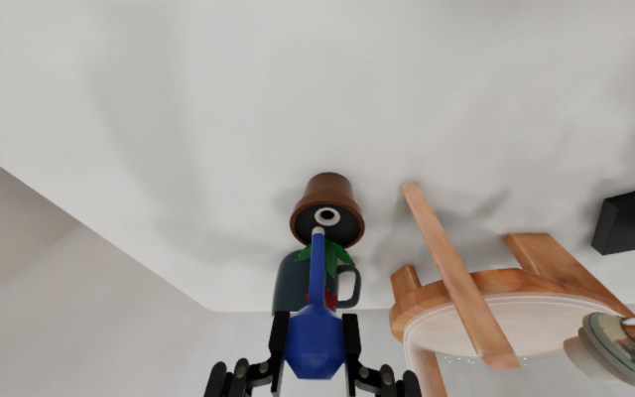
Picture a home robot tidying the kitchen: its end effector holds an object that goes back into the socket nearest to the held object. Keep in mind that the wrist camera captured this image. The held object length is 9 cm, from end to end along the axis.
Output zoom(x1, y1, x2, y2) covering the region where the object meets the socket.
zoom(270, 180, 370, 280)
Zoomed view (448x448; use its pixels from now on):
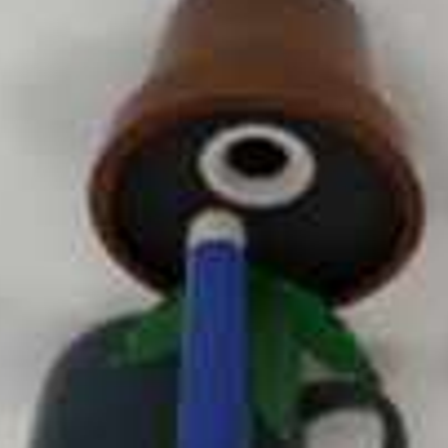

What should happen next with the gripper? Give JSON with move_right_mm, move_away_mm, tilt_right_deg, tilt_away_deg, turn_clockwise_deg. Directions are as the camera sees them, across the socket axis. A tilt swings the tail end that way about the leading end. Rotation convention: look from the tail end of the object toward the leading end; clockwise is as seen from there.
{"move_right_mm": 6.4, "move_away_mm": -0.8, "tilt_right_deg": -4, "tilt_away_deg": -5, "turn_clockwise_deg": 0}
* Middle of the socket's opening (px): (256, 167)
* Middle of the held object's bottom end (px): (217, 223)
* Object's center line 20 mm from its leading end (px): (214, 321)
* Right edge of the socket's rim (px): (295, 170)
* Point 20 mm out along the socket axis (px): (251, 246)
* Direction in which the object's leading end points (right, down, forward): [0.03, -0.70, 0.71]
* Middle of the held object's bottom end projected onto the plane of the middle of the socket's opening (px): (223, 167)
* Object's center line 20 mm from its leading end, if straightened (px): (207, 315)
